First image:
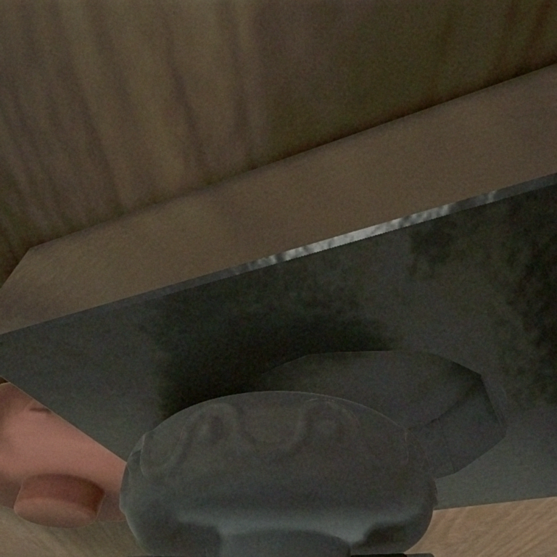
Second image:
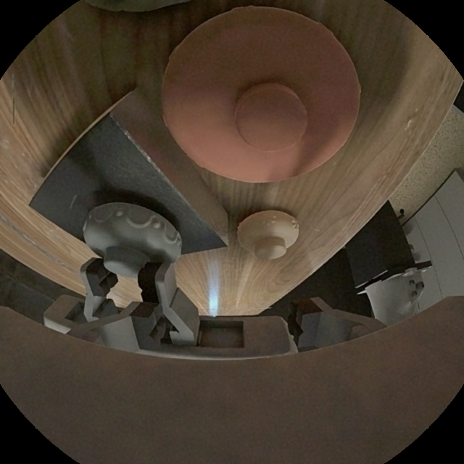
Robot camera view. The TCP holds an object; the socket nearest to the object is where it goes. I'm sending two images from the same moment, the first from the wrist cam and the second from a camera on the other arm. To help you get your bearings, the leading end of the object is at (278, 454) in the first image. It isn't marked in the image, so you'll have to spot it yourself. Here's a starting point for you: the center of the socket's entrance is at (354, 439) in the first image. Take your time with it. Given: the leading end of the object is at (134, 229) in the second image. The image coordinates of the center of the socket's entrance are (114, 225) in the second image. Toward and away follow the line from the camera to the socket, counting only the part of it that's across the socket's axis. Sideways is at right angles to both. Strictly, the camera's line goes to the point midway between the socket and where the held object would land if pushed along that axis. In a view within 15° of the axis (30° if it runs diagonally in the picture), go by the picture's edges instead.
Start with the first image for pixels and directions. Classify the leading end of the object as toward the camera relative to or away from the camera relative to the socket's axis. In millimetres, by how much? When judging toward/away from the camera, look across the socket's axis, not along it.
2 mm toward

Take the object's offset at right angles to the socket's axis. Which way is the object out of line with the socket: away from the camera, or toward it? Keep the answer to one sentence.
It is out of line toward the camera.

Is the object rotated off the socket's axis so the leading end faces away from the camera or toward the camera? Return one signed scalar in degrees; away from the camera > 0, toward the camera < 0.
0
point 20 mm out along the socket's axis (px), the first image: (367, 540)
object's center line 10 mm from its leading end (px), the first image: (278, 503)
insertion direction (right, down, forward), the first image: [0.01, -0.68, 0.74]
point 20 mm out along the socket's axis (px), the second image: (105, 253)
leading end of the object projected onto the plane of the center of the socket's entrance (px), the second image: (136, 224)
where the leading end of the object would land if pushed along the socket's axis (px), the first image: (278, 437)

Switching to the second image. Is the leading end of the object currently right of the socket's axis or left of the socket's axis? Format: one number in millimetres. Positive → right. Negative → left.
14
